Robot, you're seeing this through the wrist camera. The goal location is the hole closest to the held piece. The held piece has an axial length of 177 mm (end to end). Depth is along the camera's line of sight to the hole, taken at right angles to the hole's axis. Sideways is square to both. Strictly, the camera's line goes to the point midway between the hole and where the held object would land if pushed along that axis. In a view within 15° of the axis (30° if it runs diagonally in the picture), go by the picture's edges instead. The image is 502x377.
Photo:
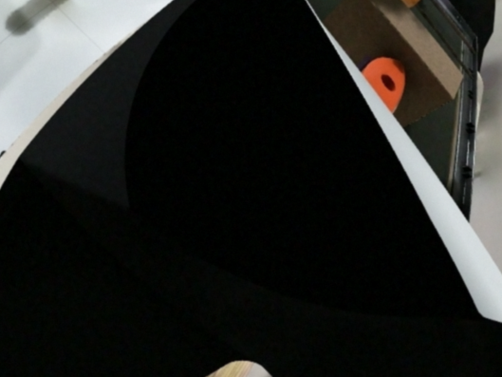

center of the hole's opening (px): [377, 81]
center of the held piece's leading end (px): [397, 67]
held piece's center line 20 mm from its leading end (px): [382, 84]
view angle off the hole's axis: 35 degrees
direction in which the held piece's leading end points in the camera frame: [0.49, -0.58, 0.65]
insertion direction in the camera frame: [0.47, -0.59, 0.66]
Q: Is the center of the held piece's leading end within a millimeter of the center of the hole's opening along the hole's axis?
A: yes
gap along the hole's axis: 0.1 mm
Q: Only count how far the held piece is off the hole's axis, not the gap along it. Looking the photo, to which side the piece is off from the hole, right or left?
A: Right
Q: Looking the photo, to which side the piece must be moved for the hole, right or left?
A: Left
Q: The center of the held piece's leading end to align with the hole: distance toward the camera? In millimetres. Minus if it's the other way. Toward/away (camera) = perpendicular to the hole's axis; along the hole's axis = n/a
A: -15.3
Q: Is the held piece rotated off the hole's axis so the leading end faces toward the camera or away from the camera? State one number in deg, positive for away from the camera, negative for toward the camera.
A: -1
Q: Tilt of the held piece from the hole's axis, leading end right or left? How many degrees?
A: right, 1 degree
